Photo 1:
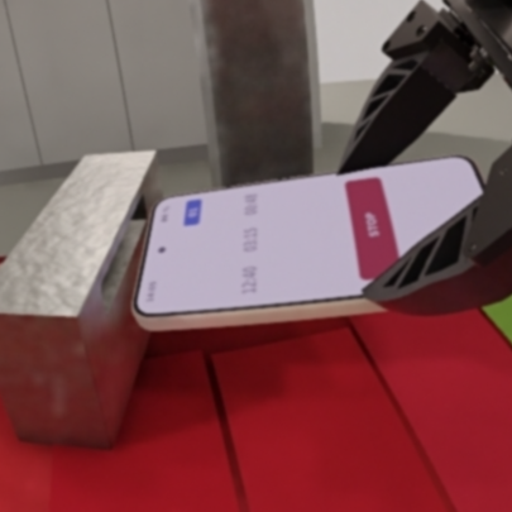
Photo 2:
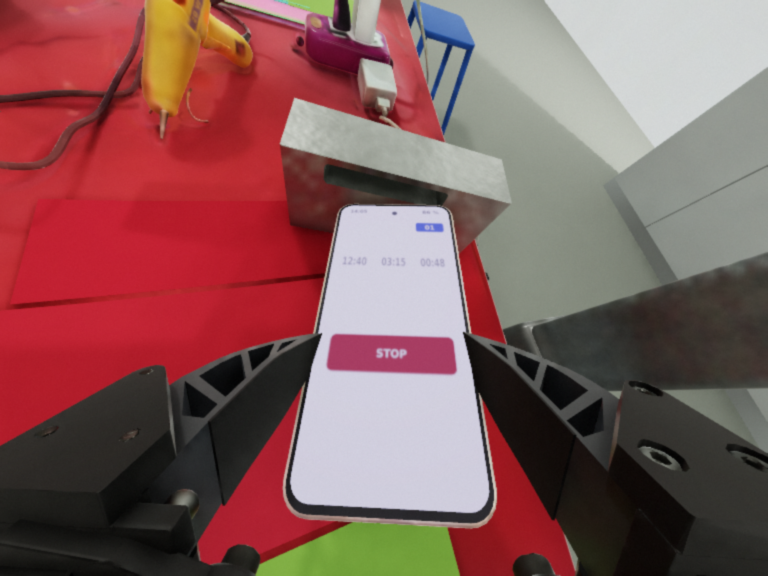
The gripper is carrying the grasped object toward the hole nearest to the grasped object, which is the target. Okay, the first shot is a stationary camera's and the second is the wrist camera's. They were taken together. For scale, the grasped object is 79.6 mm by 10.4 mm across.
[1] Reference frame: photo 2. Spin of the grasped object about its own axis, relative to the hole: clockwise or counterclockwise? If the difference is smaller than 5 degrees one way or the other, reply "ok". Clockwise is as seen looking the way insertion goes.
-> counterclockwise
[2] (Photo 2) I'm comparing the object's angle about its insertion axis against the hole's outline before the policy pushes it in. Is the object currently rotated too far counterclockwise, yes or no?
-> Yes.
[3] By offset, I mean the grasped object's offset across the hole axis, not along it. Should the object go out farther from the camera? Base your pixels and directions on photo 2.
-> No
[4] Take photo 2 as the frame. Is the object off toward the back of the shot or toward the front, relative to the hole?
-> Toward the back
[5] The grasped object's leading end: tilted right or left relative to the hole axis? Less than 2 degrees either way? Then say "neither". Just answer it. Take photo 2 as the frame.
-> neither
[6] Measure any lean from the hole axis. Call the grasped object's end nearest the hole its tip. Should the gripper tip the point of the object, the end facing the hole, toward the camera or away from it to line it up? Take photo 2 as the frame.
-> Toward the camera
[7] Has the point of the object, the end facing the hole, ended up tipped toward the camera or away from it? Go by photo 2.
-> Away from it
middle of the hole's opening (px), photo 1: (127, 246)
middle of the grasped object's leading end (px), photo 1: (143, 259)
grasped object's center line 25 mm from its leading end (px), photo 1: (194, 254)
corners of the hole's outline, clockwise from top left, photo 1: (143, 191), (147, 217), (106, 317), (100, 286)
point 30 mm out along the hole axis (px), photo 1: (192, 245)
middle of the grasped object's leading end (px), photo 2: (394, 208)
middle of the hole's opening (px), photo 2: (387, 188)
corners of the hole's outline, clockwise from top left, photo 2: (324, 163), (449, 194), (439, 209), (323, 182)
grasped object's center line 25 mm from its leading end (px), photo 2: (394, 233)
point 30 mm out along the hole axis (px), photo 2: (385, 224)
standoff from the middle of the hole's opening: 4.1 mm
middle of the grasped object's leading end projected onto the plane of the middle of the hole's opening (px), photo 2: (394, 204)
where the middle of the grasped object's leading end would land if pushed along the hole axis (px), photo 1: (135, 259)
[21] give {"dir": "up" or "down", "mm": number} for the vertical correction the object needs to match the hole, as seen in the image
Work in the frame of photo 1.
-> {"dir": "up", "mm": 6.2}
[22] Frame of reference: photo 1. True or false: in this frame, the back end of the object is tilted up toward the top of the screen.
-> True
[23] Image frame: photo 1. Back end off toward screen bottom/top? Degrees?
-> Toward screen top, 5°
